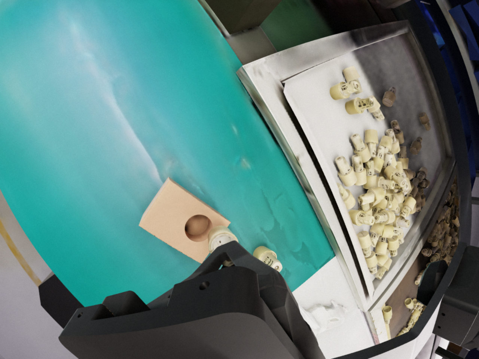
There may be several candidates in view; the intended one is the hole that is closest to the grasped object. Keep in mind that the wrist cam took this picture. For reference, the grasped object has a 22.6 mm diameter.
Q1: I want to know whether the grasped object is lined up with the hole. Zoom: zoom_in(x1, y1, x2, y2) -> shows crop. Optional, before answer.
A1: zoom_in(160, 180, 260, 280)
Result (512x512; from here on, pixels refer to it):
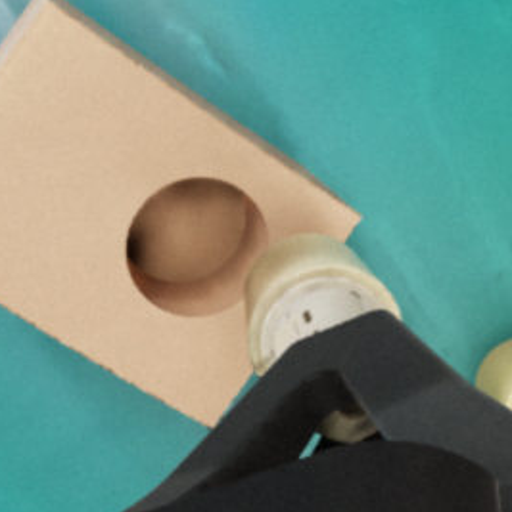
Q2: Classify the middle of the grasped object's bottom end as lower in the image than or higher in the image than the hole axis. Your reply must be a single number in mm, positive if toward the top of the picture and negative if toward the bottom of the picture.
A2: -5.5
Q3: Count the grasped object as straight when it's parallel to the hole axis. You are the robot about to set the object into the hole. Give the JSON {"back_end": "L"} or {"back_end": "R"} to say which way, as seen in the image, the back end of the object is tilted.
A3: {"back_end": "L"}
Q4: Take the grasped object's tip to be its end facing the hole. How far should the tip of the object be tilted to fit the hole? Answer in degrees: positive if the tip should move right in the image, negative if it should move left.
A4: -5.7°
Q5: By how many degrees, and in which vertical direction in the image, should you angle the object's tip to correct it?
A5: 2.1° down
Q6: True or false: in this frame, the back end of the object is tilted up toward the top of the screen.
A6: False
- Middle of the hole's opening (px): [198, 248]
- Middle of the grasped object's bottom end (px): [305, 292]
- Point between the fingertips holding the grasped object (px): [364, 367]
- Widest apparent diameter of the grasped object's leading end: 126 px
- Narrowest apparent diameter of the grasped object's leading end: 115 px
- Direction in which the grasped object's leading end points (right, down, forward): [-0.23, -0.11, 0.97]
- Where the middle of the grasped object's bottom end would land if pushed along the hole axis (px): [290, 273]
